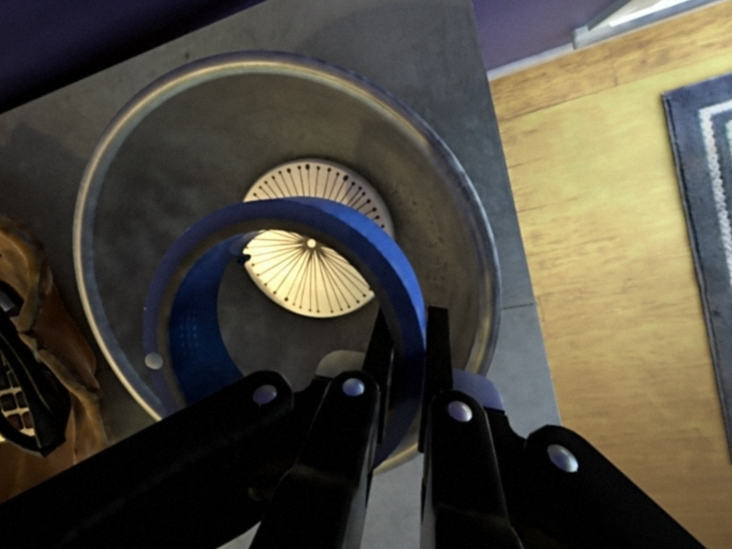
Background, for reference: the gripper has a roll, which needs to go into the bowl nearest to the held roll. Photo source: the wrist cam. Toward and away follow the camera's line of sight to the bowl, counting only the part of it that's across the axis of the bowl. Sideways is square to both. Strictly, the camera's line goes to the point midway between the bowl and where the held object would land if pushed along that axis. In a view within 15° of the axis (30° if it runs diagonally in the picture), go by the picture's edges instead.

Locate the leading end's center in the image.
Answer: (304, 315)

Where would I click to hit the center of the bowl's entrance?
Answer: (260, 295)

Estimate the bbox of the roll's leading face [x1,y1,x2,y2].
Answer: [198, 196, 424, 432]

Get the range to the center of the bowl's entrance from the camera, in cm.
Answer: 14.5 cm

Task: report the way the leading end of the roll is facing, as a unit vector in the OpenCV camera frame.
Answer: [0.17, -0.05, 0.98]

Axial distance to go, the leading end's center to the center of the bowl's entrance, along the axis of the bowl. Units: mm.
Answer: 9.1 mm

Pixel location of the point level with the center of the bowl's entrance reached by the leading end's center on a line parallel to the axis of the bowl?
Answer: (312, 304)

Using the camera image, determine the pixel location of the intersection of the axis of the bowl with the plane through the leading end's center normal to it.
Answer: (248, 306)

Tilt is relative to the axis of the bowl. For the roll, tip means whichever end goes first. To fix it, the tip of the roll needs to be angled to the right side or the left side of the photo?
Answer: It needs to be angled to the left side.

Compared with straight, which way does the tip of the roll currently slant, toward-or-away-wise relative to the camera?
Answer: Away from the camera

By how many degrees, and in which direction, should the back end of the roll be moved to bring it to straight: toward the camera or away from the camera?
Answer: 5.4°, away from the camera
